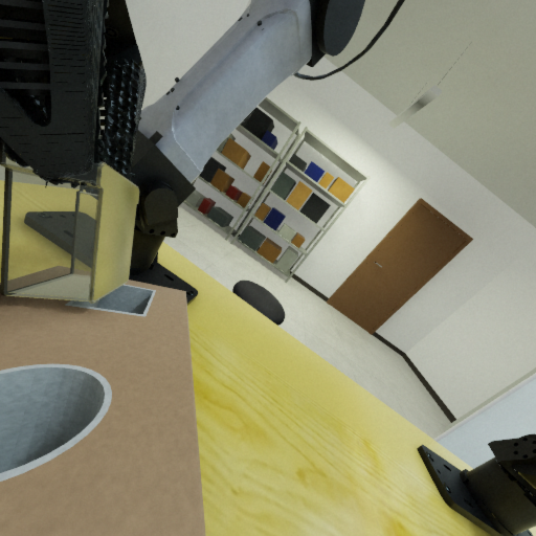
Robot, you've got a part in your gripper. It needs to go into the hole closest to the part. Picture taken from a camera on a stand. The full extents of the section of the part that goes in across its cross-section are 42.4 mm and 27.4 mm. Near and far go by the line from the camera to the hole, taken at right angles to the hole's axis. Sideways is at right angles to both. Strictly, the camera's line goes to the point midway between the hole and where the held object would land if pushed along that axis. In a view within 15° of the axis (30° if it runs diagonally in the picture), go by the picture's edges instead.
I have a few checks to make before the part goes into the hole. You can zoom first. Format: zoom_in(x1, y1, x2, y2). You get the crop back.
zoom_in(0, 130, 250, 380)
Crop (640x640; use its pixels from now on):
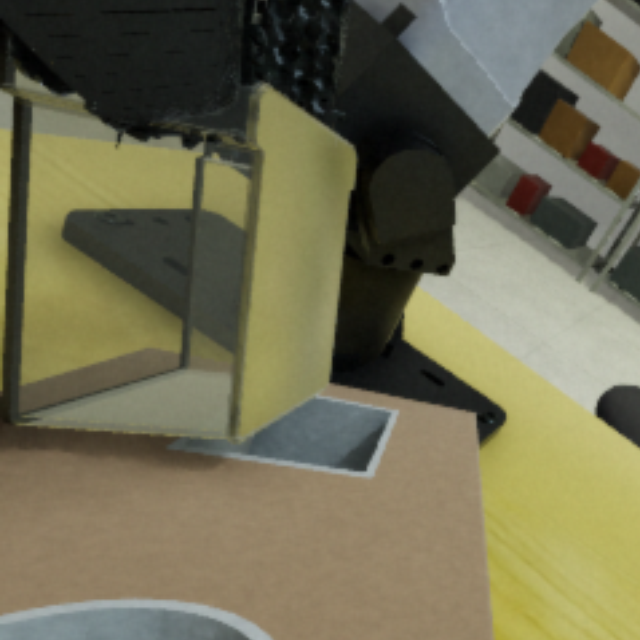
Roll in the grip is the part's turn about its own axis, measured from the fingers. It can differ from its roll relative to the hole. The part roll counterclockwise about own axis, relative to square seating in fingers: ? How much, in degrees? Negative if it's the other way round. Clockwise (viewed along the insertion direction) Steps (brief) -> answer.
Across its leading end, its midline runs from (109, 398) to (290, 413)
Square in the fingers, that would run from (104, 400) to (292, 412)
So it's rolled about 5° clockwise
Final answer: -5
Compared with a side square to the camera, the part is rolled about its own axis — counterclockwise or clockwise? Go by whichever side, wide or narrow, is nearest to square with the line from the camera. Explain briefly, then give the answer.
Across its leading end, its midline runs from (109, 398) to (290, 413)
Square to the camera, that would run from (93, 407) to (295, 406)
So it's rolled about 24° clockwise
Final answer: clockwise
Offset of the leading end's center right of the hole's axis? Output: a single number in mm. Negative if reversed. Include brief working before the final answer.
Leading end at (204, 406), hole at (310, 425)
Gap along the axis ≈ 4.7 mm
Pushed straight in, it lands at (197, 430)
Its miss has a component of 107.8 px left
Scale that way ≈ 6.21 px/mm
Offset = 107.8 / 6.21 = 17.4 mm
Final answer: -17.4
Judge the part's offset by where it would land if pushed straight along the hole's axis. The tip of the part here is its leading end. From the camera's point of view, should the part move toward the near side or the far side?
Toward the far side.
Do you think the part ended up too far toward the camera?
Yes
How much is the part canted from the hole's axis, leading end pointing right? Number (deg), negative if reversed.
8
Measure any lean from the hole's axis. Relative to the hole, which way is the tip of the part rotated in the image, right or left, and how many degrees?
Right, 8 degrees
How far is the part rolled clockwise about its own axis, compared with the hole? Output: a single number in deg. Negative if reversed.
6
